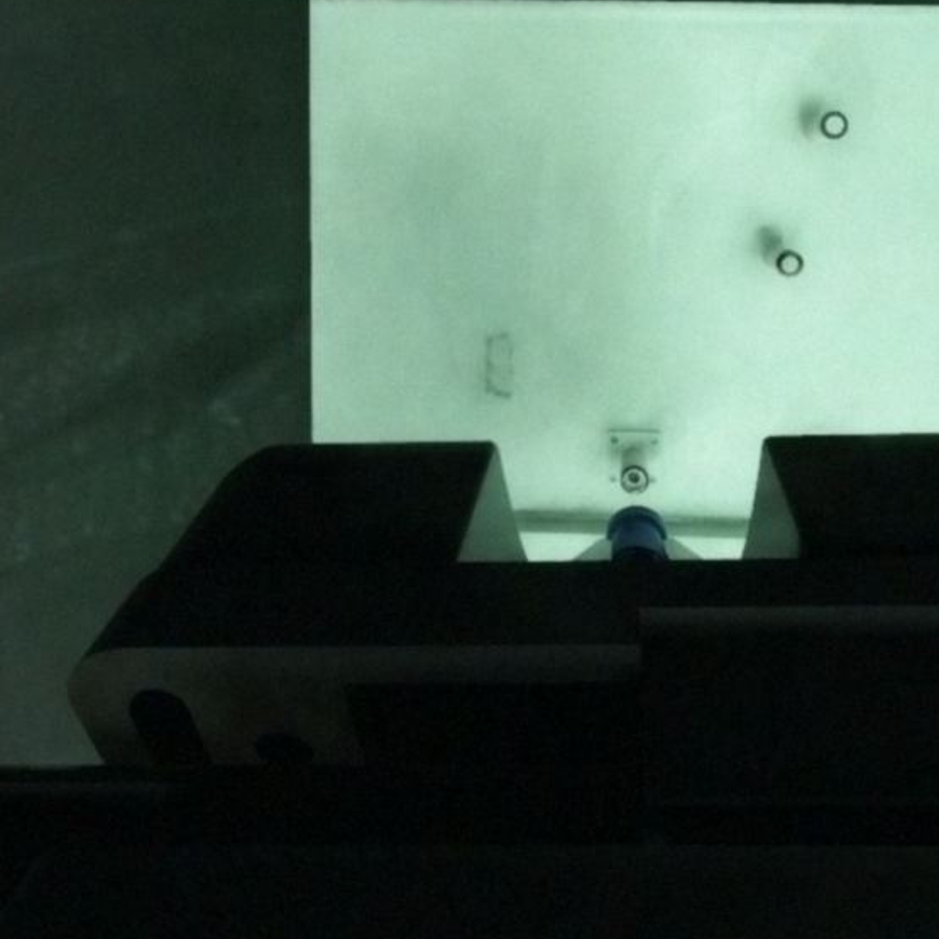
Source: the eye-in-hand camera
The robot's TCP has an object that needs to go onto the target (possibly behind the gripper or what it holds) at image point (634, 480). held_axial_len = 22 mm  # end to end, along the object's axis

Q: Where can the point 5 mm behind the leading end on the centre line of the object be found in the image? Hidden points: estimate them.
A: [636, 545]

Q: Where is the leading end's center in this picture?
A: [636, 532]

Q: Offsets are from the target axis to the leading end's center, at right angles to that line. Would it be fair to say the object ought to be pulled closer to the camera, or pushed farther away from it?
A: pushed

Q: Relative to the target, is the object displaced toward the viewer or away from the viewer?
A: Toward the viewer

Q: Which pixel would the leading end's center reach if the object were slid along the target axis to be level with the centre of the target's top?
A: [633, 467]

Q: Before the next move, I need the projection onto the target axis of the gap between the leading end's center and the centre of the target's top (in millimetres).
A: 35.6 mm

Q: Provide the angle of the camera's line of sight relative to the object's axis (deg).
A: 34 degrees

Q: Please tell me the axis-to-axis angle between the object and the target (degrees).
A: 5 degrees
